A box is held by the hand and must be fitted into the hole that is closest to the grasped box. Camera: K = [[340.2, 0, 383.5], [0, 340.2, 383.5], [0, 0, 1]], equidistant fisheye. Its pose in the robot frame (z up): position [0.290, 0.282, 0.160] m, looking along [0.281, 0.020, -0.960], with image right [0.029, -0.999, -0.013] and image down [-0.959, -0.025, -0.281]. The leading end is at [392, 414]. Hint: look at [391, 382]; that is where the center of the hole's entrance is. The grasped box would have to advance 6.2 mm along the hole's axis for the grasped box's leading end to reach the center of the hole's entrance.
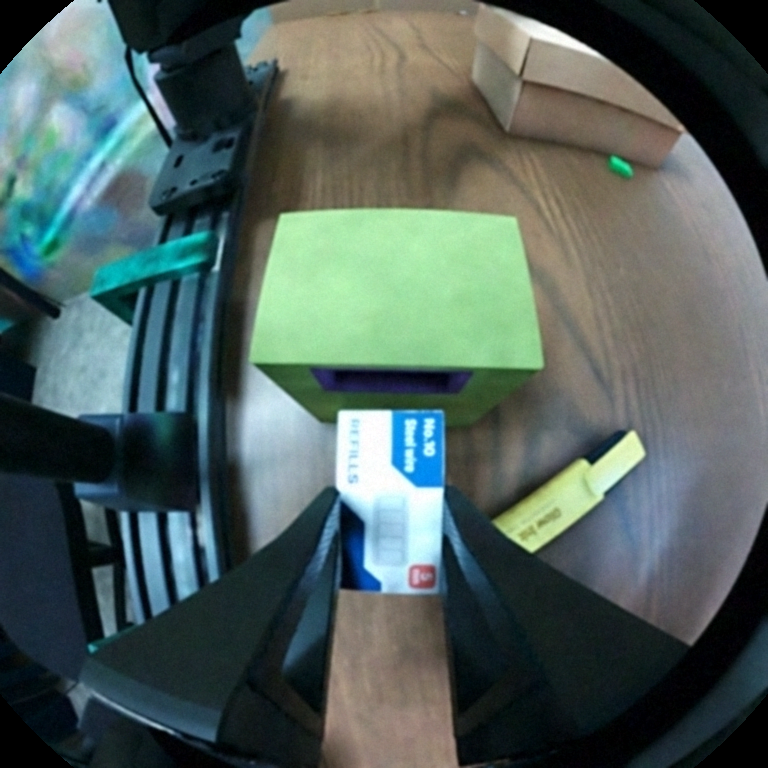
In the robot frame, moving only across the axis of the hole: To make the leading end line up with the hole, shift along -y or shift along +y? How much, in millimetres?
+y, 1 mm
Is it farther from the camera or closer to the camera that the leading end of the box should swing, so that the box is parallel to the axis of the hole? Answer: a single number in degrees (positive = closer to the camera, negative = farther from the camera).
-3.3
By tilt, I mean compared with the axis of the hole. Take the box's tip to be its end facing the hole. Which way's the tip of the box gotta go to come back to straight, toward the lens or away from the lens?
Away
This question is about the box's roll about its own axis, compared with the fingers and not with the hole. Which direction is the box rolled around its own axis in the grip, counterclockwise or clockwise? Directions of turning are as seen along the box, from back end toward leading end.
counterclockwise
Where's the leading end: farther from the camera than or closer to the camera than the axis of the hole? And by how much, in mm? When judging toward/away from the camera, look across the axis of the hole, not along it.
farther, 13 mm
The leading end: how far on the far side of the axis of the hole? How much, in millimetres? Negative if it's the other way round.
13
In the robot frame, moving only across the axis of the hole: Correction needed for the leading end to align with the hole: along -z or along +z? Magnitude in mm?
+z, 13 mm
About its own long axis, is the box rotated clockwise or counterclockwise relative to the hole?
counterclockwise
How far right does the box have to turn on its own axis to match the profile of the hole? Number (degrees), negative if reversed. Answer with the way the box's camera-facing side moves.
4.9
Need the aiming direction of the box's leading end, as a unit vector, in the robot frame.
[1.00, 0.01, 0.06]
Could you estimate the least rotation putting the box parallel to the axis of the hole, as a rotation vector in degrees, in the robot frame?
[0, 3, -1]
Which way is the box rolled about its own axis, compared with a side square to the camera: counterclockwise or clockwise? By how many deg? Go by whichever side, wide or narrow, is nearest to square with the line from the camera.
counterclockwise, 5.2°
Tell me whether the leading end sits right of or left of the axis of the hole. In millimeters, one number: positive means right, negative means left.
0
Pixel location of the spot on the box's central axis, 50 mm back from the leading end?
[389, 576]
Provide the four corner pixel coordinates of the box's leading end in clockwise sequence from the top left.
[338, 410], [443, 410], [440, 416], [348, 417]
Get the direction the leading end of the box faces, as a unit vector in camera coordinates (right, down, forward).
[0.02, -0.97, 0.23]
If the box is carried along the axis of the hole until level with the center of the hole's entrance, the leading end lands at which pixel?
[392, 394]
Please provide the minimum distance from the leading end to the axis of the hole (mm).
13 mm
